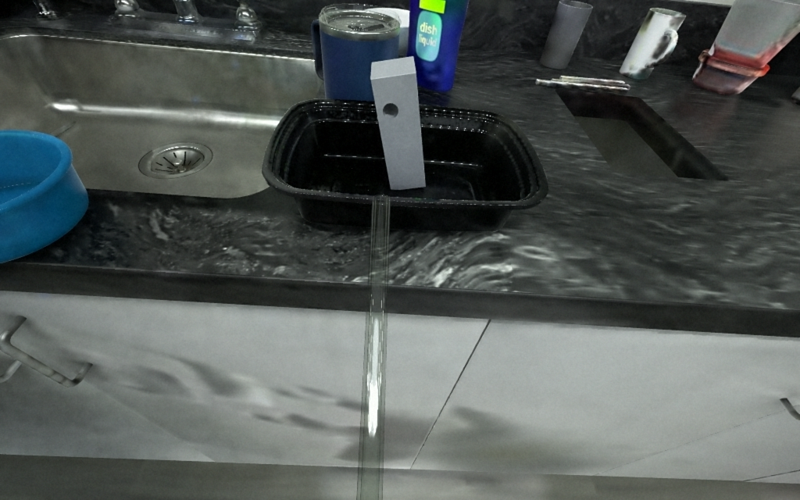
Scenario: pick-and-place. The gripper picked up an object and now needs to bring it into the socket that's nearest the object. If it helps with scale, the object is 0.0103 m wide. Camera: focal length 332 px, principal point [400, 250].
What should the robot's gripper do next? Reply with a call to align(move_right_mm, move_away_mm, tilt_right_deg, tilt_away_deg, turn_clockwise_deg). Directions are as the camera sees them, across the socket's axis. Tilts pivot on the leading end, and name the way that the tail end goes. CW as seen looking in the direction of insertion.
align(6.5, 2.5, 2, -20, 0)

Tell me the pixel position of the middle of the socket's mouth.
[390, 111]

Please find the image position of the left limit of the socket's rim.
[382, 110]

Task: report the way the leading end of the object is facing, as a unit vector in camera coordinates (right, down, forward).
[0.01, -0.92, 0.39]

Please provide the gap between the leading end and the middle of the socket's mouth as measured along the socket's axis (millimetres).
113.1

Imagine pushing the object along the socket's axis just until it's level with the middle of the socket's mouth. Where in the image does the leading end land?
[382, 107]
